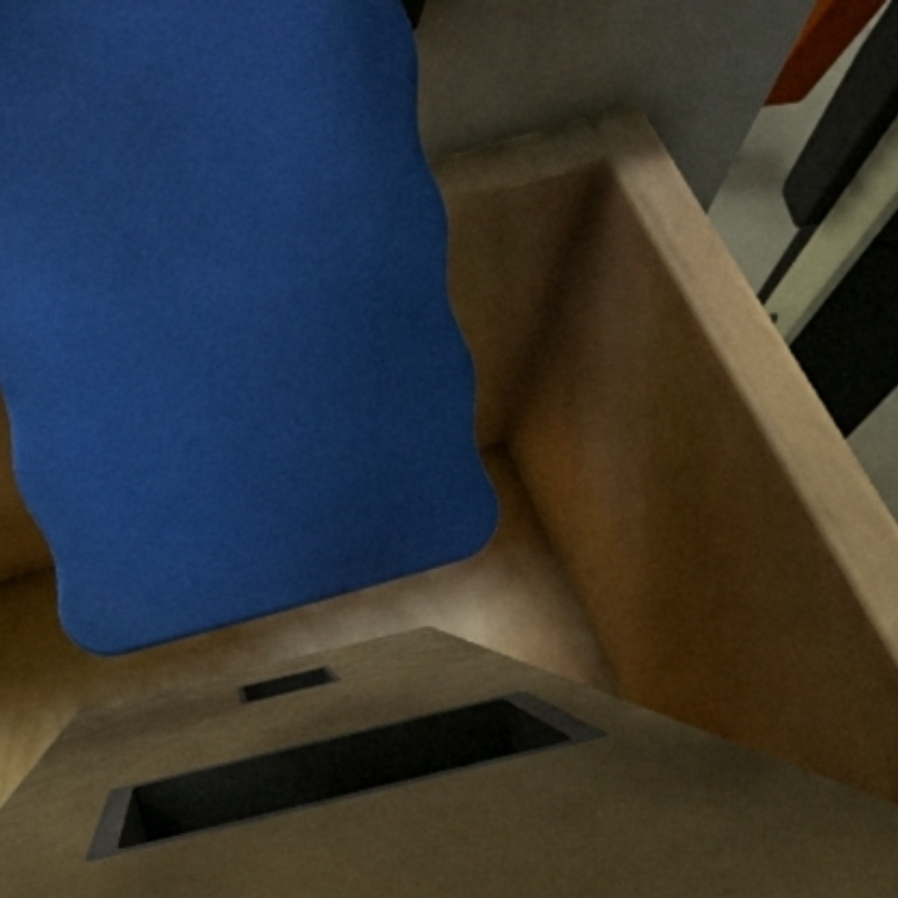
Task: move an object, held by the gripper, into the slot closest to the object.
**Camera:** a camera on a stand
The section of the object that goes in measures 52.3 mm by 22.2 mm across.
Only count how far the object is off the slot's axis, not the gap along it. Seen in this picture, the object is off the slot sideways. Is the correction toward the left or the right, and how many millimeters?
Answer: Toward the right, 1 mm
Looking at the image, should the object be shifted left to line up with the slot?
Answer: No
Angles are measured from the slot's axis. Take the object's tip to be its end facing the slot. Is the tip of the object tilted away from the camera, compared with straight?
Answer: Yes
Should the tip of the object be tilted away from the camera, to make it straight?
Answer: No
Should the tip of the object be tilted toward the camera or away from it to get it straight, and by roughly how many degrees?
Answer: Toward the camera, 3°
